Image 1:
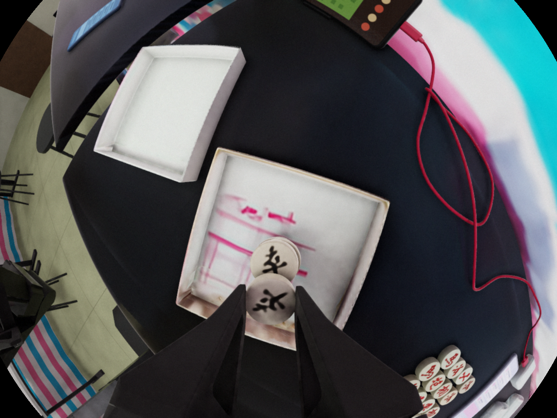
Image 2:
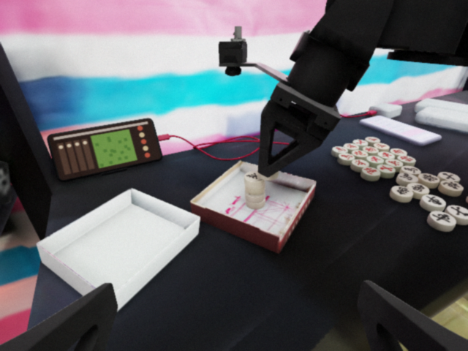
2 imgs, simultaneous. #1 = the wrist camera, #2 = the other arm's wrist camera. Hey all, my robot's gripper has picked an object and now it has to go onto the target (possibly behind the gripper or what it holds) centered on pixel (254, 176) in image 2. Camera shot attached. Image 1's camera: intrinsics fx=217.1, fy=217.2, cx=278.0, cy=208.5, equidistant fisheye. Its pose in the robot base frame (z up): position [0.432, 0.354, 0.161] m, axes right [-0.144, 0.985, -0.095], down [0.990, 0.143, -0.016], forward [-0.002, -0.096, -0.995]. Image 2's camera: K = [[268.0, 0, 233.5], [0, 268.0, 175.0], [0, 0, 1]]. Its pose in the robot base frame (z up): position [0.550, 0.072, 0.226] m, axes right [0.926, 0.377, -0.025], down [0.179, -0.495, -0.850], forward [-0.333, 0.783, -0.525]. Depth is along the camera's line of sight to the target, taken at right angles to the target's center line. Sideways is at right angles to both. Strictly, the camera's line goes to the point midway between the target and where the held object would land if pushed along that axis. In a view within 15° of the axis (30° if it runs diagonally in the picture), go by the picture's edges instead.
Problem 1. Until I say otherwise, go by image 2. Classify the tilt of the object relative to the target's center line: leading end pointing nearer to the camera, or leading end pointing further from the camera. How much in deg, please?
6.1 degrees nearer
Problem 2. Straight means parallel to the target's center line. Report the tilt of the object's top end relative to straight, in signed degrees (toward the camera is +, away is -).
-6.1°
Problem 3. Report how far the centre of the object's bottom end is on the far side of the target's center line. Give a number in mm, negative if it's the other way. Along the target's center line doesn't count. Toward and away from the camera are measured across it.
-3.3
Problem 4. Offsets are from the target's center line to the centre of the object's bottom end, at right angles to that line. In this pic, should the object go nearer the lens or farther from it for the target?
Farther
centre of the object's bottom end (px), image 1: (270,295)
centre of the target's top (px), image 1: (273,265)
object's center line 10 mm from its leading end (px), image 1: (270,302)
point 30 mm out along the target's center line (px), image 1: (264,283)
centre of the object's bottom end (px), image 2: (267,175)
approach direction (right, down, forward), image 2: [0.02, 0.85, 0.53]
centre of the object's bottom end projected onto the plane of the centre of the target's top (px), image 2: (267,177)
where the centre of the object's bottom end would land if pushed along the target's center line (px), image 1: (271,293)
